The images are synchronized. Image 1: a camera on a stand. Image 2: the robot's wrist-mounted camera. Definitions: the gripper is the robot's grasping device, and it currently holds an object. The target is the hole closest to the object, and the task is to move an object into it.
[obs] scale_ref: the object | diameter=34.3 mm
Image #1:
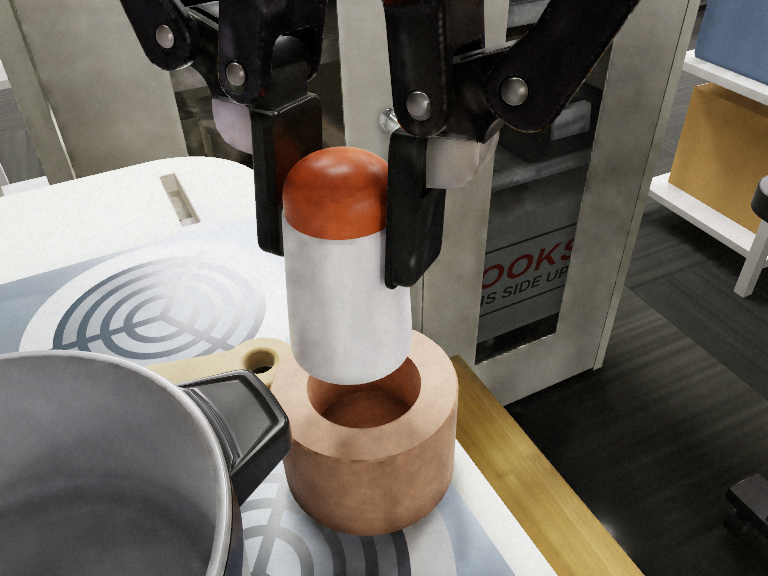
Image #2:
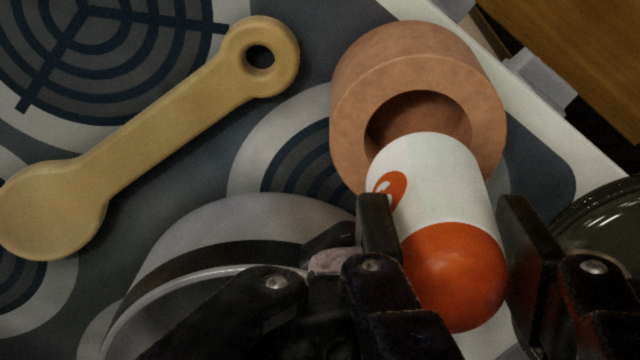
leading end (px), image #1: (352, 344)
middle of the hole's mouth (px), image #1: (363, 382)
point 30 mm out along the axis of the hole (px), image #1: (358, 309)
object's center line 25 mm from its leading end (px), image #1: (347, 274)
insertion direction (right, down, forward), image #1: [0.03, 0.78, 0.63]
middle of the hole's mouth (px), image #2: (417, 140)
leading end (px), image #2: (421, 180)
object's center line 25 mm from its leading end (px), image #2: (433, 225)
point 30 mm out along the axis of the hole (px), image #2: (429, 186)
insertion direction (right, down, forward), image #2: [0.02, -0.49, 0.87]
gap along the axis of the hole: 19.7 mm
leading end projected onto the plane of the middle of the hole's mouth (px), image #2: (414, 151)
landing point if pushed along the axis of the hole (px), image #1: (356, 391)

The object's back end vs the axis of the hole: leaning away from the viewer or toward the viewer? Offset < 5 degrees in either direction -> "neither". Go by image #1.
neither

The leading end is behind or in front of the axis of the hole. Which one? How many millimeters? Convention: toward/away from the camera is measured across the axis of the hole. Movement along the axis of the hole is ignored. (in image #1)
in front, 3.1 mm

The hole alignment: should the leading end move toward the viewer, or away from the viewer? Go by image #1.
away
